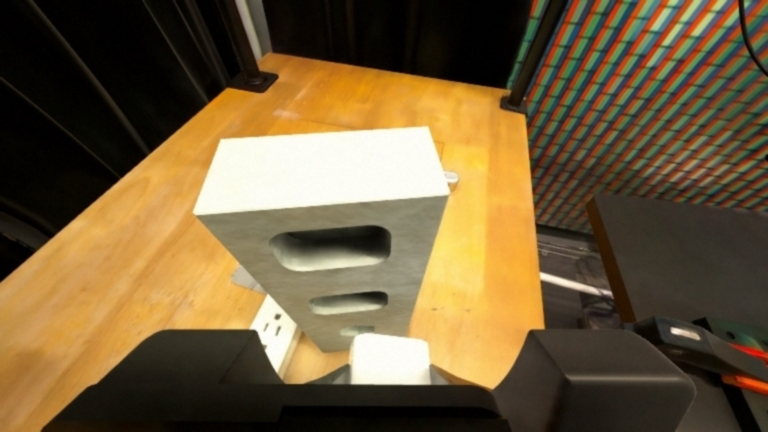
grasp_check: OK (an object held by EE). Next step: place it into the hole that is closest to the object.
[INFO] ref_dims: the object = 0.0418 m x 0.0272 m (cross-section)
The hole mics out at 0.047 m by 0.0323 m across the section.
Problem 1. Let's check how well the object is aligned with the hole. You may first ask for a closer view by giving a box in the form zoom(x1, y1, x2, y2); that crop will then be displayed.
zoom(260, 202, 490, 432)
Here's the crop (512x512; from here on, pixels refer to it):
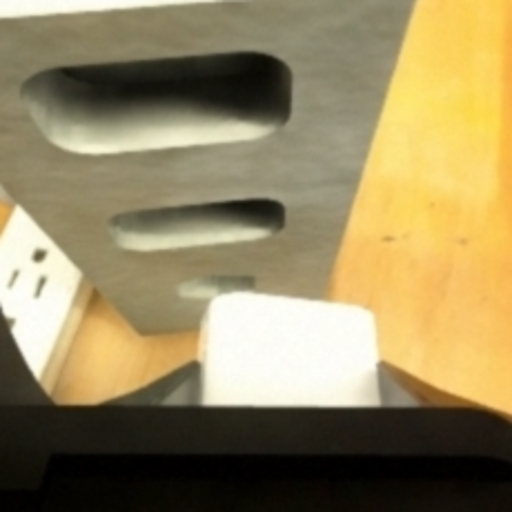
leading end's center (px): [286, 320]
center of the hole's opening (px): [198, 226]
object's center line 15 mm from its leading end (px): [286, 386]
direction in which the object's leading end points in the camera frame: [0.01, -0.69, 0.72]
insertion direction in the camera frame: [-0.11, -0.80, 0.59]
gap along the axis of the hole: 25 mm
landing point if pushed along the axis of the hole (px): [275, 222]
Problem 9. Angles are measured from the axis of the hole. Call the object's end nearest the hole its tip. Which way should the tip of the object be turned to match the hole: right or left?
Left
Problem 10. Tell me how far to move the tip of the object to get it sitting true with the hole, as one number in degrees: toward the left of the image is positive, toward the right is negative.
7°
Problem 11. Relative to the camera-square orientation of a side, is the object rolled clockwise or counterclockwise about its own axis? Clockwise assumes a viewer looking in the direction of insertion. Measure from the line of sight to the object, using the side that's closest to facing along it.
clockwise
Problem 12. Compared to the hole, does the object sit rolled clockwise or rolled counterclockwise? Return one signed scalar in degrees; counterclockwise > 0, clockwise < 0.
-16
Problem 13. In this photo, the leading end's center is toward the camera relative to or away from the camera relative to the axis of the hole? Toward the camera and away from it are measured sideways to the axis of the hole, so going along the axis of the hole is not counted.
away
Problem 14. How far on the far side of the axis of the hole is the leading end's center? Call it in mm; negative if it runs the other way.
3
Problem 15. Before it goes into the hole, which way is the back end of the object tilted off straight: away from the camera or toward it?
The back end is tilted 10° toward the camera.
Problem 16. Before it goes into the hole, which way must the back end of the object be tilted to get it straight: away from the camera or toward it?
The back end must be tilted 10° away from the camera.
